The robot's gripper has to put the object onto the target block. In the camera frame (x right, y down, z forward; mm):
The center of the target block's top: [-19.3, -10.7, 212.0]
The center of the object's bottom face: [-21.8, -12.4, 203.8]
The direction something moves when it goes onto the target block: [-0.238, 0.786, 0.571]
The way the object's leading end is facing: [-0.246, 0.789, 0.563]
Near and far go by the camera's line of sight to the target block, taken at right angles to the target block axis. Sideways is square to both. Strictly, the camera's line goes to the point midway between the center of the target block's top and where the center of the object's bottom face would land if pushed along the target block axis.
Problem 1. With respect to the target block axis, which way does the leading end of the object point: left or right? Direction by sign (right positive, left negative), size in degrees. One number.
0
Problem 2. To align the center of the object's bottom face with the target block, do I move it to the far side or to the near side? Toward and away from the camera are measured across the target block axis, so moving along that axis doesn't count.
Far side
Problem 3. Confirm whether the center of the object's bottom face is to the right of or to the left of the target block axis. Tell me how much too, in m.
Left, 0.0036 m
